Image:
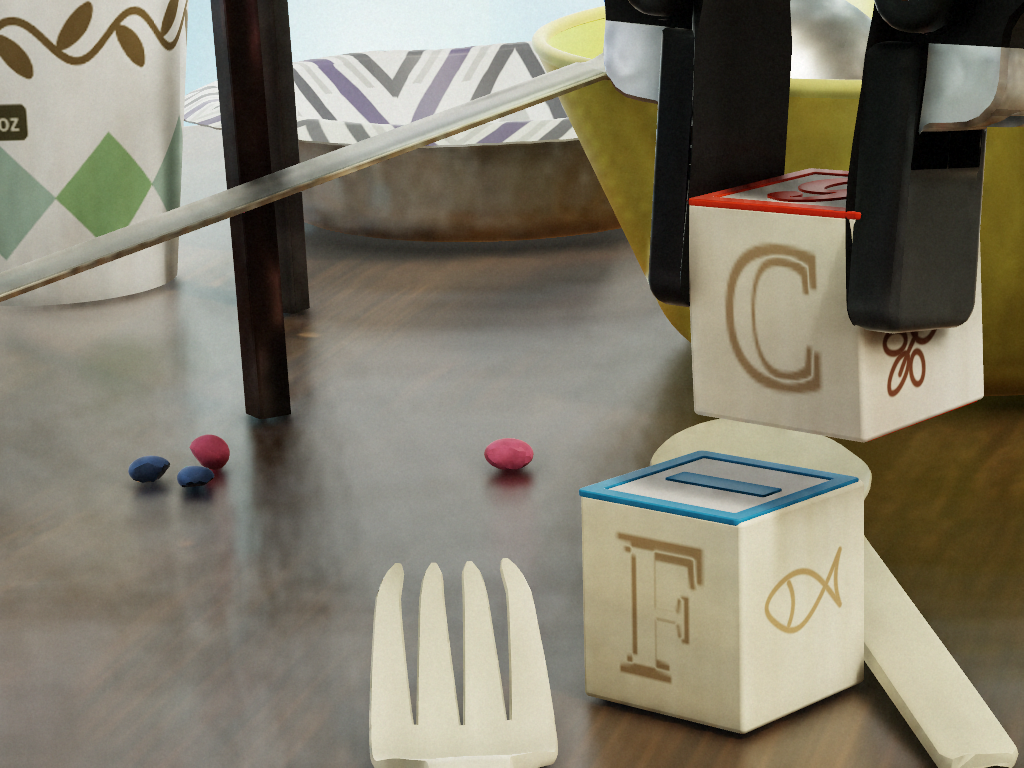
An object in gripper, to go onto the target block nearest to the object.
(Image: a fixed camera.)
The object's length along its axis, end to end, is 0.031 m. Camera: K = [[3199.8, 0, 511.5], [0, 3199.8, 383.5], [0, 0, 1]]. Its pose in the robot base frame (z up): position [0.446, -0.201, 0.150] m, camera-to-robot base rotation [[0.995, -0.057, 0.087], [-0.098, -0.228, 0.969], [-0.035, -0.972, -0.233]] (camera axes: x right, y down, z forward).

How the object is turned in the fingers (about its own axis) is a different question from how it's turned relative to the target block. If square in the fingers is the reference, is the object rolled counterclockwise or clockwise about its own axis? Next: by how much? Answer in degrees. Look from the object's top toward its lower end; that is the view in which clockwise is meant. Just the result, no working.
0.0°
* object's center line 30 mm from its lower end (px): [837, 192]
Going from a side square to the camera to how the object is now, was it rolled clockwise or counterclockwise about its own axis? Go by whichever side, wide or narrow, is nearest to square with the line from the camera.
clockwise
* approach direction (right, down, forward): [0.03, 0.97, 0.23]
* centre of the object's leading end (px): [839, 407]
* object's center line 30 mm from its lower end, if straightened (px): [837, 192]
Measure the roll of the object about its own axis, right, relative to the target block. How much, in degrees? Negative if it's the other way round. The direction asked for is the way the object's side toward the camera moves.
+0.8
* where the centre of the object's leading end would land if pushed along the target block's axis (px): [840, 489]
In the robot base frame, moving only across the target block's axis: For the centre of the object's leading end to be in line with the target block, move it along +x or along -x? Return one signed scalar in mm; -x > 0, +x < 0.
+15.6
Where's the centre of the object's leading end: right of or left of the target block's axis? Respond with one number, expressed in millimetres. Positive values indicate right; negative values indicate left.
+16.6
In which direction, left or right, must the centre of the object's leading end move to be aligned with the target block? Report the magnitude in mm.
left, 16.6 mm
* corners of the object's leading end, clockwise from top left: [691, 415], [816, 373], [986, 399], [865, 444]
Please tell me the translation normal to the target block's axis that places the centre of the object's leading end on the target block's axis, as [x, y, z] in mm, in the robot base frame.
[-15.6, 7.2, 0.0]
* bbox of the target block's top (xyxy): [575, 446, 865, 521]
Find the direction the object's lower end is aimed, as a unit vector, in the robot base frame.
[0.00, 0.00, -1.00]
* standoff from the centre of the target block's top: 11.6 mm
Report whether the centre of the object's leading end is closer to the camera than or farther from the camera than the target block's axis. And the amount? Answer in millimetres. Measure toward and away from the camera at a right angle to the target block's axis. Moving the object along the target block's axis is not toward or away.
closer, 4.4 mm
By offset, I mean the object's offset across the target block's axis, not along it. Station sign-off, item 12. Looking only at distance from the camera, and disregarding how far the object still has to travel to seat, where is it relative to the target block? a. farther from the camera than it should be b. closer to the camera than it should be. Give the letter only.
b
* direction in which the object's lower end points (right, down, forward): [0.03, 0.97, 0.23]
